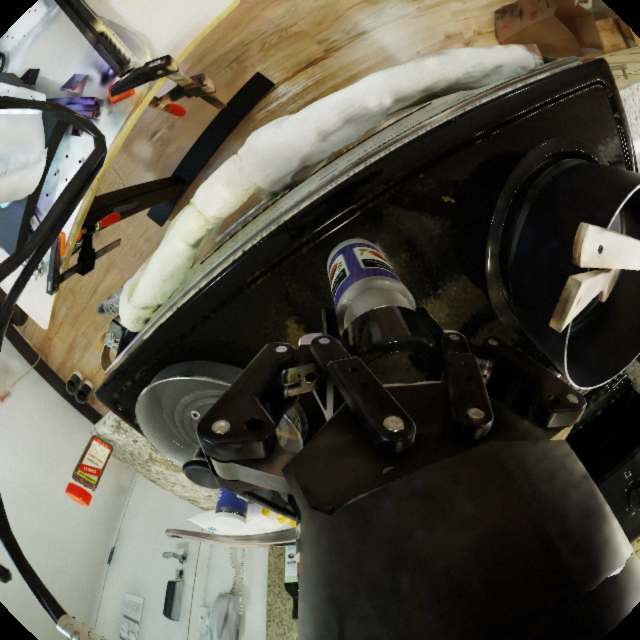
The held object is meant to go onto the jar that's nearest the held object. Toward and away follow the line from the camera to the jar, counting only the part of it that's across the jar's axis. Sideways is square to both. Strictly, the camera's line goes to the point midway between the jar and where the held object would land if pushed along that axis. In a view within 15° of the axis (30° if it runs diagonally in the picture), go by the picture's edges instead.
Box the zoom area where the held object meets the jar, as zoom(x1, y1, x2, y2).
zoom(310, 230, 470, 390)
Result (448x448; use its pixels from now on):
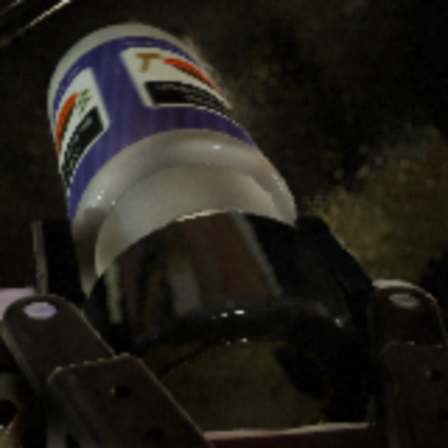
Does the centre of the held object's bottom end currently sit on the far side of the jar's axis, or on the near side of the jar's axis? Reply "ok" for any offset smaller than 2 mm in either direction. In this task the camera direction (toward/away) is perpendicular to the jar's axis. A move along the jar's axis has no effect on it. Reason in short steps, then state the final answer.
Leading end at (210, 315), jar at (210, 301)
Gap along the axis ≈ 7.5 mm
Pushed straight on, it lands at (201, 291)
Its miss has a component of 12.2 px to the near side
Scale that way ≈ 4.37 px/mm
Offset = 12.2 / 4.37 = 2.8 mm
Final answer: Near side
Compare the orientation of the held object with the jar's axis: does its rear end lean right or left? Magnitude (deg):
Left, 3 degrees
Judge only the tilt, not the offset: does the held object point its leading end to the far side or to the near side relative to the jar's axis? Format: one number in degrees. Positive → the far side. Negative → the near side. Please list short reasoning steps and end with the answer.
If it were straight, the held object would be seen about 38° from end-on
It's seen about 45° from end-on
Its rear end leans 45 - 38 = 7° to the far side, so its leading end points to the near side
Final answer: -7
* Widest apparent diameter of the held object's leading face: 254 px
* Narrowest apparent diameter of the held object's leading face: 181 px
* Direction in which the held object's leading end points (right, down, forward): [-0.03, -0.62, 0.78]
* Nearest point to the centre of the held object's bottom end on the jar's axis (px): (219, 325)
